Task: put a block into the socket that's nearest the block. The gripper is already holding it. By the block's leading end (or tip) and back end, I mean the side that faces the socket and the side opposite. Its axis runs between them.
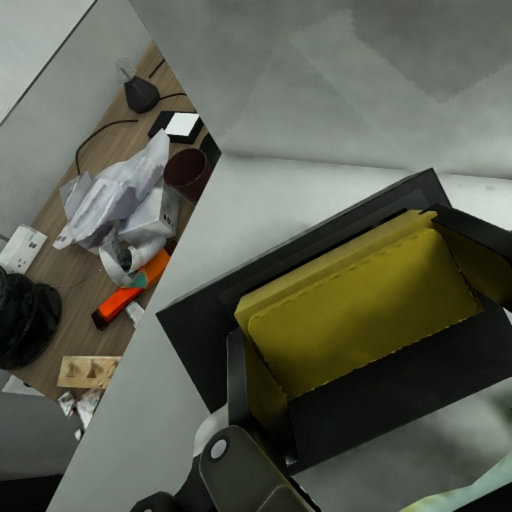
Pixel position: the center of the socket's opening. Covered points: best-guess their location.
(341, 293)
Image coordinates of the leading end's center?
(344, 295)
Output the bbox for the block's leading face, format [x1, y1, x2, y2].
[240, 209, 452, 373]
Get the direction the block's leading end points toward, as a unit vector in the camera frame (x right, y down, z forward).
[0.07, -0.15, 0.99]
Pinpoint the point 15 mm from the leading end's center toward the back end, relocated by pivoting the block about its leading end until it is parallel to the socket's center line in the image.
(353, 305)
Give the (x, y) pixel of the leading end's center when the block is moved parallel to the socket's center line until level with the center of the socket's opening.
(342, 293)
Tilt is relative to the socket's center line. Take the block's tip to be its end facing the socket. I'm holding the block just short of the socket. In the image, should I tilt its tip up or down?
Down
